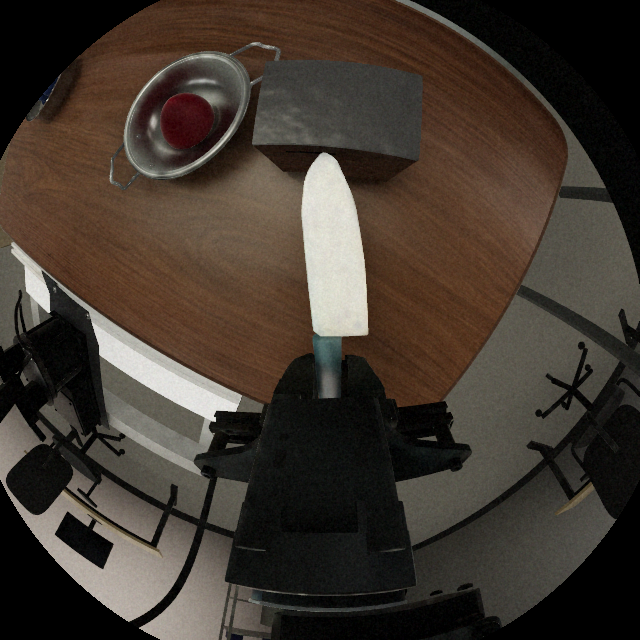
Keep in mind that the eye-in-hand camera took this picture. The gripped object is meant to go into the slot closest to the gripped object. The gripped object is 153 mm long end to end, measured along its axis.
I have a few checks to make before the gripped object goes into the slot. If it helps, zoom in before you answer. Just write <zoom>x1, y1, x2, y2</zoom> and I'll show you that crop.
<zoom>220, 100, 450, 330</zoom>
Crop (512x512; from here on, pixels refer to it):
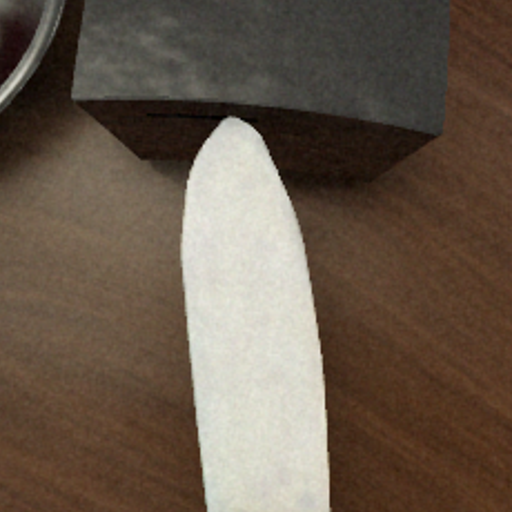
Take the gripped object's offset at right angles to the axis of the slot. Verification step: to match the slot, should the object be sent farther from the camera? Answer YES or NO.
YES
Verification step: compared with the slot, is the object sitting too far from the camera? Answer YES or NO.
NO
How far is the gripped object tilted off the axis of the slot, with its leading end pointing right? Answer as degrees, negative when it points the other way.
-9
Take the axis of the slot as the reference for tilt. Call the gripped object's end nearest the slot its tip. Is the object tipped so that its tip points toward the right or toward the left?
Its tip points toward the left.
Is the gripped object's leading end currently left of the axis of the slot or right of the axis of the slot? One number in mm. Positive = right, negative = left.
6
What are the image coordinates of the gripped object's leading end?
x=232, y=117
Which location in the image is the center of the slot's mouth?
x=201, y=116
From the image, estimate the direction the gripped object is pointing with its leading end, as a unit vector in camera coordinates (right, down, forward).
[-0.07, -0.92, -0.38]
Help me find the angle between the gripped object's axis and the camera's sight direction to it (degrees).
74°
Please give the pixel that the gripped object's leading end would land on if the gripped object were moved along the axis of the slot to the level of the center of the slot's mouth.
x=233, y=106
